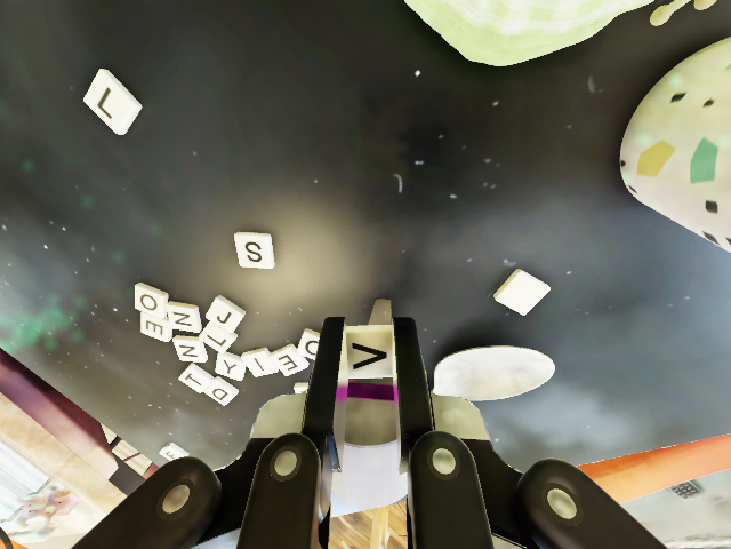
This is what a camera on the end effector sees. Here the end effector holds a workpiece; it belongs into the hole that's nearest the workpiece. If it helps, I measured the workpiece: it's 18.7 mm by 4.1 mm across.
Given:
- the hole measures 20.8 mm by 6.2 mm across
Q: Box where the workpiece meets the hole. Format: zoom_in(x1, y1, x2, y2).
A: zoom_in(290, 300, 410, 420)
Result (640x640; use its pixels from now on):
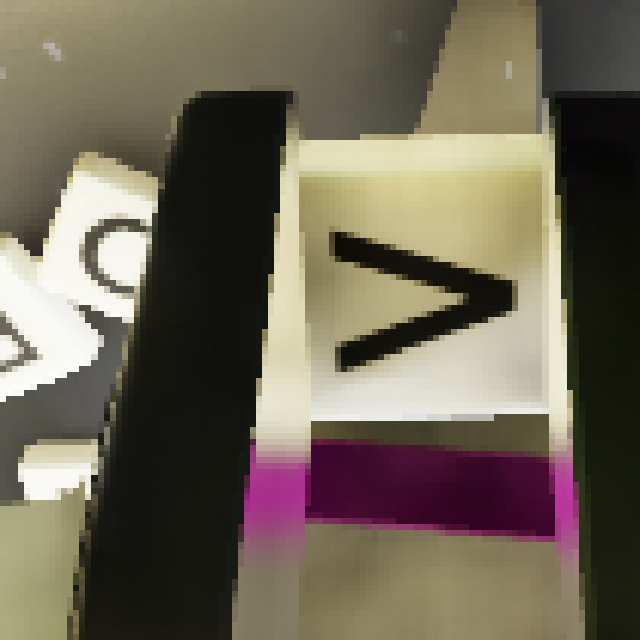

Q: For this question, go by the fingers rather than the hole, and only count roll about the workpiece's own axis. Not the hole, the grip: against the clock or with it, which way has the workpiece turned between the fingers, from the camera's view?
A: against

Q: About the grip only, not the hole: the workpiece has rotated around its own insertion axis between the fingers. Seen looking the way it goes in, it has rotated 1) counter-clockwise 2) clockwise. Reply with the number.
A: 1

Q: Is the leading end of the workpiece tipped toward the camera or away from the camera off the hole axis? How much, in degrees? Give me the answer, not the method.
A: toward, 7 degrees

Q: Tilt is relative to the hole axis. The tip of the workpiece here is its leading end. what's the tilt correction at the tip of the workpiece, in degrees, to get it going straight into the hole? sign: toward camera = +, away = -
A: -7°

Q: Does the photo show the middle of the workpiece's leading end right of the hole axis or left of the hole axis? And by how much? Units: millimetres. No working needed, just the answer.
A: right, 0.6 mm

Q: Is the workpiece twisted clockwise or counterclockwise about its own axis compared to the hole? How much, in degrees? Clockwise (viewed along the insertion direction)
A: counterclockwise, 9 degrees

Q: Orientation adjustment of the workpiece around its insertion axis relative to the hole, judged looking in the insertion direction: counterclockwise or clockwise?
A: clockwise

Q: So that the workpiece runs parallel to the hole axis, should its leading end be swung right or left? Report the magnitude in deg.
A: right, 1 degree

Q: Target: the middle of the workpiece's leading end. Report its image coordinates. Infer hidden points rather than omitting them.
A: [425, 403]

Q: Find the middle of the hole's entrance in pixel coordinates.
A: [420, 487]

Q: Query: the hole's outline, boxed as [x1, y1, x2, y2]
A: [257, 439, 578, 538]

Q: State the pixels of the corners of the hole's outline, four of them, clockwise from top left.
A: [277, 439], [578, 462], [575, 538], [257, 511]

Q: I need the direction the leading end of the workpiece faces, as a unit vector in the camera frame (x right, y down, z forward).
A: [0.03, 0.94, 0.33]

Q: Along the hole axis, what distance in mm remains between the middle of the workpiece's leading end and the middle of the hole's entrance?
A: 7.0 mm

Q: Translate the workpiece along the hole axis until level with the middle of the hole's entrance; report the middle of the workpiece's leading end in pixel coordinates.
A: [428, 481]

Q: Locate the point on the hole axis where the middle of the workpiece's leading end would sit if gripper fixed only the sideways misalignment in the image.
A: [416, 408]
